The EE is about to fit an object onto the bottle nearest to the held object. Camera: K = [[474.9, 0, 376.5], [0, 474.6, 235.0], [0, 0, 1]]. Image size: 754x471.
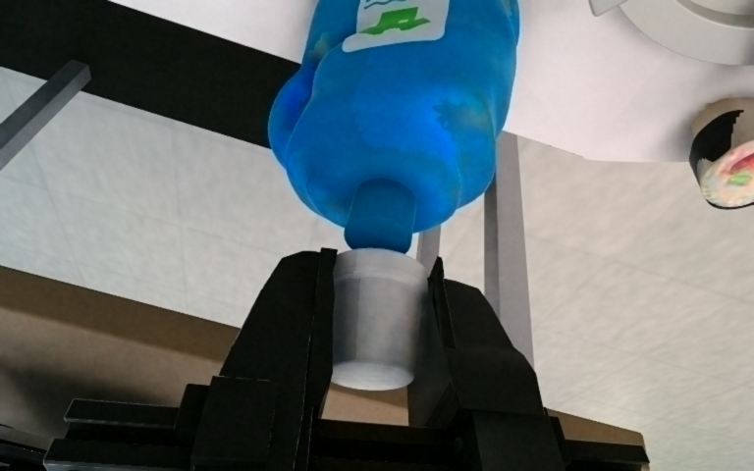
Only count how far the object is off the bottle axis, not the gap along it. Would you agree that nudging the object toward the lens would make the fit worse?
No
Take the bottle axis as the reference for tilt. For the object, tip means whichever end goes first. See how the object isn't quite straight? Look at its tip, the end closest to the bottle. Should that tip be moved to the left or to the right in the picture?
Right
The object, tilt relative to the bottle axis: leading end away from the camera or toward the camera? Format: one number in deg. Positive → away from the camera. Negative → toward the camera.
-6
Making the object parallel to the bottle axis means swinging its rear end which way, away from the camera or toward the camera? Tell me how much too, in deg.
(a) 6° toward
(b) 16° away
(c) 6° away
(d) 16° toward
a
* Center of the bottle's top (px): (377, 240)
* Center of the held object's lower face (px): (375, 275)
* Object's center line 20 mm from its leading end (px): (369, 358)
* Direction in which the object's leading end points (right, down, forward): [0.05, -0.83, 0.56]
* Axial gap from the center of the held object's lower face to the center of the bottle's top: 3.5 mm
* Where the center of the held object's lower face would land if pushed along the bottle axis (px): (377, 263)
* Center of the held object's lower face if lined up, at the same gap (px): (374, 252)
